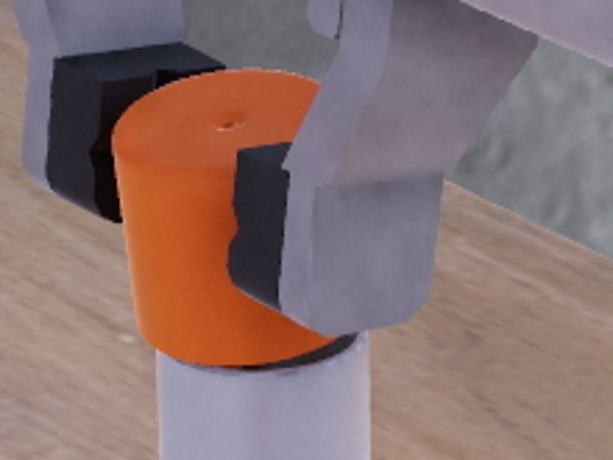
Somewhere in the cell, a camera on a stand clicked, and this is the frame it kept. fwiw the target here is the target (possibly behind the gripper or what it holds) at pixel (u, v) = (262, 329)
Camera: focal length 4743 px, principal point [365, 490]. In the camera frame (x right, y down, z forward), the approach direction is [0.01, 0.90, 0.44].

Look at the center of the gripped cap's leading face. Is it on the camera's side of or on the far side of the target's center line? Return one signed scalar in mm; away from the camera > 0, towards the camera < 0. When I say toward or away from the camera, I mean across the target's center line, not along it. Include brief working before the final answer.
Lower end at [252, 308], target at [262, 329]
Gap along the axis ≈ 2.1 mm
Pushed straight on, it lands at [252, 324]
Its miss has a component of 5.6 px away from the camera
Scale that way ≈ 3.56 px/mm
Offset = 5.6 / 3.56 = 1.6 mm
So: 1.6

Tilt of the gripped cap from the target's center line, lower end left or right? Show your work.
Lower end at [252, 308]
20 mm back along its center line: [232, 152]
If it were straight, that would be at [248, 145]
The difference has a component of 16.8 px left
At about 8.89 px/mm, that's 16.8 / 8.89 = 1.9 mm
Its top leans asin(1.9 / 20) = 5° that way, so its lower end points right
So: Right

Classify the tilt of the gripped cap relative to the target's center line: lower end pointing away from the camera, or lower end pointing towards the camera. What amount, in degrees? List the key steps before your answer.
If it were straight, the gripped cap would be seen about 66° from end-on
It's seen about 61° from end-on
Its top leans 66 - 61 = 5° towards the camera, so its lower end points away from the camera
So: Away, 5°

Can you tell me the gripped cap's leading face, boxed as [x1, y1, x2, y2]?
[136, 252, 367, 366]

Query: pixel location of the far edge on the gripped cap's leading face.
[250, 253]

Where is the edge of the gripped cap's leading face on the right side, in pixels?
[367, 296]

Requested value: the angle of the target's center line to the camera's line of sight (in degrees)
66°

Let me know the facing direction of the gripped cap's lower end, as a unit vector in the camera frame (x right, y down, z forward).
[0.10, 0.85, 0.52]
